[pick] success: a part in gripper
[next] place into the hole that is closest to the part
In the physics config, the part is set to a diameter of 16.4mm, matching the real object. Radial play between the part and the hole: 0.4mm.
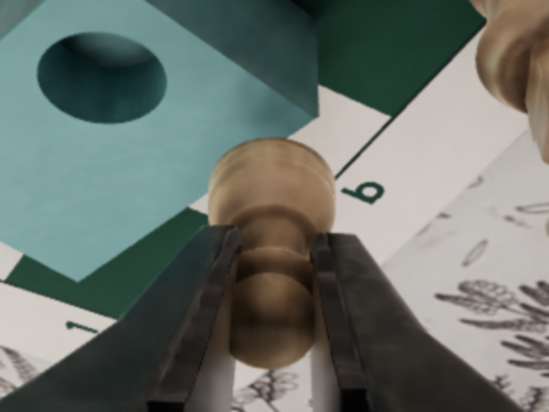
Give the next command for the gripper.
Tilt the part's back end 10° away from the viewer, pivoting on its leading end. Shift the part 23.3 mm to the left and 4.6 mm toward the viewer. Then slide it straight in.

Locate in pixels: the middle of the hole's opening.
[102, 79]

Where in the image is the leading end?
[272, 186]

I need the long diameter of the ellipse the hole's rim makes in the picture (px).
130 px

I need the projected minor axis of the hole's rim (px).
91 px

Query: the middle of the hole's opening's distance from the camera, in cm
16.0 cm

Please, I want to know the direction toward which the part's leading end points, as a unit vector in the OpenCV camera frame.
[0.00, -0.55, 0.84]

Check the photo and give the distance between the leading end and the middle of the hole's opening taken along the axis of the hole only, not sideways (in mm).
12.5 mm

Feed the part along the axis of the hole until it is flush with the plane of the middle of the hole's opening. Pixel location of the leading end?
[272, 116]
